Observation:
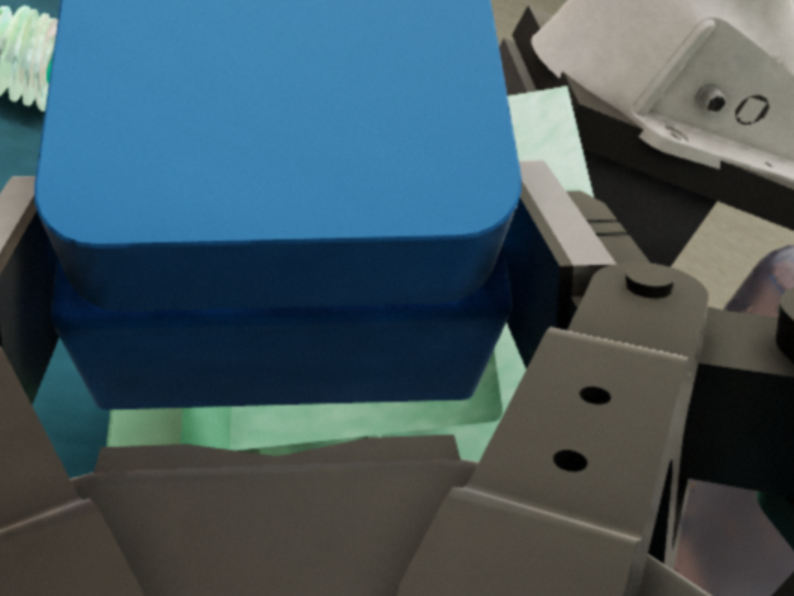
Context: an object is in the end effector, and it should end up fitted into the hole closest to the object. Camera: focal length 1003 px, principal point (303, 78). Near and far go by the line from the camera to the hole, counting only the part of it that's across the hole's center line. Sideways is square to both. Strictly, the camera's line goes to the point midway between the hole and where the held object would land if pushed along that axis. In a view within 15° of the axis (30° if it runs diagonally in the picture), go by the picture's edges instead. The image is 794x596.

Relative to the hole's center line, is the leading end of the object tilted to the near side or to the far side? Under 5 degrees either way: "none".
Far side
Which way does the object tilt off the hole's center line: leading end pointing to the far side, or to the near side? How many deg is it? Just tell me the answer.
Far side, 11 degrees
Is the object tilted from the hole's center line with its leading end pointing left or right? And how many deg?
Left, 11 degrees
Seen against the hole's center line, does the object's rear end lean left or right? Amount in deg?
Right, 11 degrees
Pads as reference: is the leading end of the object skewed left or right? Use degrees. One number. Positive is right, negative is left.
-1
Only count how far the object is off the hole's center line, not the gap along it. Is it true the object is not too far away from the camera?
Yes
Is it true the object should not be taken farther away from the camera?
No
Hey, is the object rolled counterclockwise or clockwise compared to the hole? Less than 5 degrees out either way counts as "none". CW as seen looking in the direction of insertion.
none
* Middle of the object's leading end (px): (282, 231)
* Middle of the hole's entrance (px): (331, 289)
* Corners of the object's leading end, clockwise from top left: (122, 92), (436, 85), (476, 400), (93, 411)
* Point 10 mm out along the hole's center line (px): (321, 267)
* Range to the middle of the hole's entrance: 22.9 cm
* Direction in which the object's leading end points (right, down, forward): [0.00, 0.57, 0.82]
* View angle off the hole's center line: 31 degrees
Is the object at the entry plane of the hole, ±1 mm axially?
No
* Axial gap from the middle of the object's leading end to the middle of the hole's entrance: 39 mm
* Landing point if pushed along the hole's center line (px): (331, 324)
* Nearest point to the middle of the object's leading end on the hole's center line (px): (284, 193)
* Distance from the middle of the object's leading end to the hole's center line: 8 mm
